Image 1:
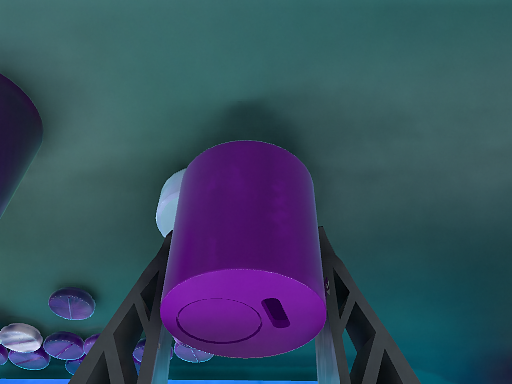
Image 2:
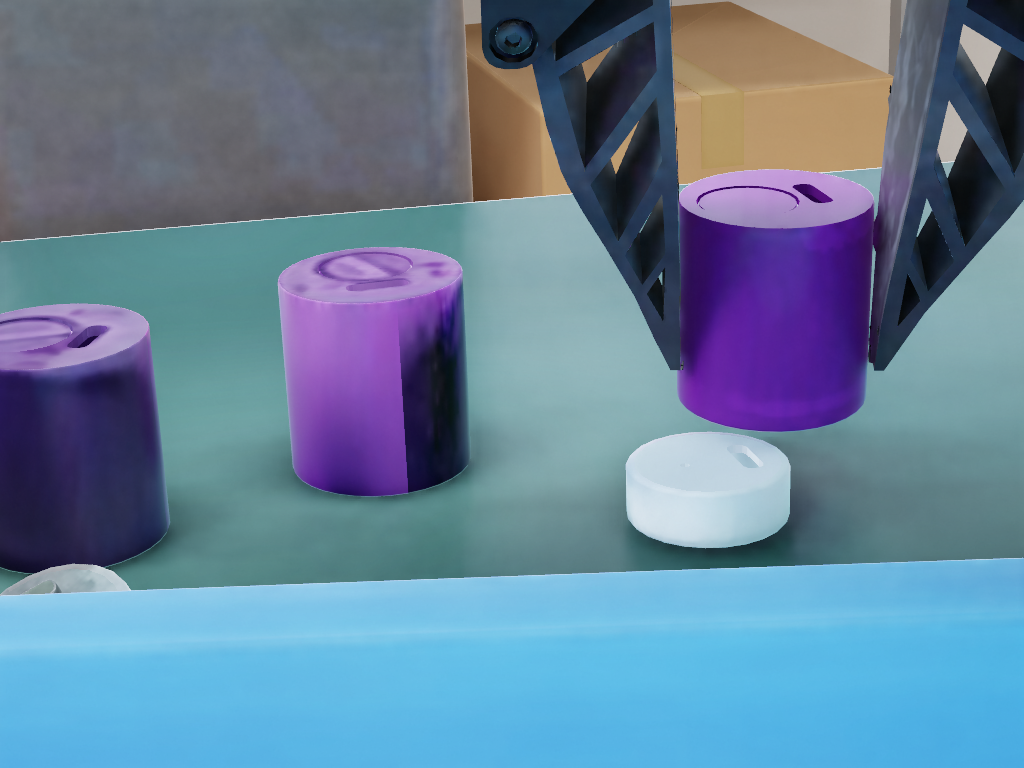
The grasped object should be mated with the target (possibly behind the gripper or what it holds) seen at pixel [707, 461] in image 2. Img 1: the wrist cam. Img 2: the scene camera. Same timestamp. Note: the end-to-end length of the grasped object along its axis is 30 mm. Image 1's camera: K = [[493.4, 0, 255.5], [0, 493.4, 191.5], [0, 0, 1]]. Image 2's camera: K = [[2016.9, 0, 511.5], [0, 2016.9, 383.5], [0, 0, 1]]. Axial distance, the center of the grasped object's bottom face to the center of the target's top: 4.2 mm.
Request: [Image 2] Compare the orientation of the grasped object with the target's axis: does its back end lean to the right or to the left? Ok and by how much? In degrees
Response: Right, 1°
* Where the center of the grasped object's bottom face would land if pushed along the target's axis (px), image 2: (770, 420)
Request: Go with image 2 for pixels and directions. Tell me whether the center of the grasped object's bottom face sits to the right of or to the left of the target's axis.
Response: Right
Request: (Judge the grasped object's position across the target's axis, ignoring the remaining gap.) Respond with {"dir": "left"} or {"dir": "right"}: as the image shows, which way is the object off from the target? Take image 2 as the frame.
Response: {"dir": "right"}
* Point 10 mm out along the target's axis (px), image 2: (707, 395)
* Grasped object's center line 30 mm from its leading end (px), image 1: (243, 318)
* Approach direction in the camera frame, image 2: [0.04, 0.93, 0.36]
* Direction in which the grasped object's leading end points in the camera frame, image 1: [0.01, -0.70, 0.71]
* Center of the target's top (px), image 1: (204, 224)
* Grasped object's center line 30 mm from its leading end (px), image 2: (775, 197)
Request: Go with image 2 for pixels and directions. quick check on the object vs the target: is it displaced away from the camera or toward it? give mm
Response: away from the camera, 15.4 mm
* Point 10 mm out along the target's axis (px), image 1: (200, 257)
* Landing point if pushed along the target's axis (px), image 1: (248, 177)
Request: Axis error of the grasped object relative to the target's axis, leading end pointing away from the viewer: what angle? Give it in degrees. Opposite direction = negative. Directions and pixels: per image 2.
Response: 2
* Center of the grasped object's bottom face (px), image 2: (770, 394)
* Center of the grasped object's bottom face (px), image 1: (247, 191)
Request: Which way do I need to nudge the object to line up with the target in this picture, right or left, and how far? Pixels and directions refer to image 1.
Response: Left, 8.7 mm
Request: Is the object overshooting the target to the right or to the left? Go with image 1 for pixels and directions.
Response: right
